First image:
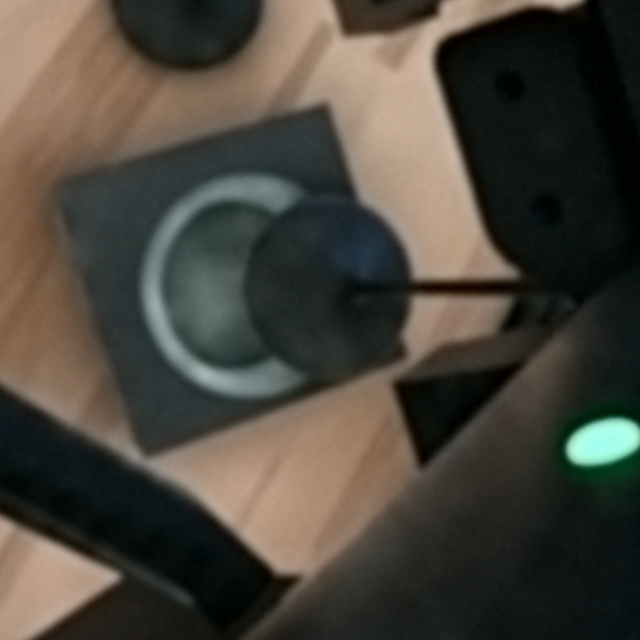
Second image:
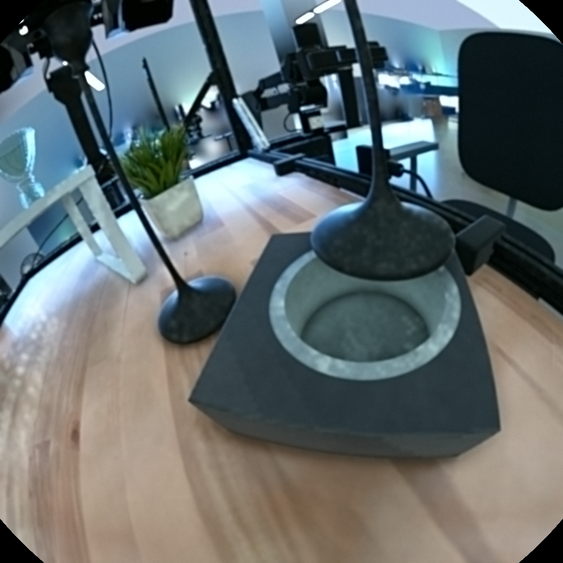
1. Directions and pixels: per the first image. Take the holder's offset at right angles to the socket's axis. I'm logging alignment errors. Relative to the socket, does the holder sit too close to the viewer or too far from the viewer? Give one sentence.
It sits too far from the viewer.

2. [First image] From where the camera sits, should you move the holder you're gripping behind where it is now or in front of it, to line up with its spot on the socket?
In front

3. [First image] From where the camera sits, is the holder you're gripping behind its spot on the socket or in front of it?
Behind

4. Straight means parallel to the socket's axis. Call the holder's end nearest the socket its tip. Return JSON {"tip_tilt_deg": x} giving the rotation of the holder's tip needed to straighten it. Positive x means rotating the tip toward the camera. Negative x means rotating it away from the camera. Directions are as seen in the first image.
{"tip_tilt_deg": -3.3}

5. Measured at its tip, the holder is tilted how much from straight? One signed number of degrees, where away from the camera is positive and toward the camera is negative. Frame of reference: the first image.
-3.3°
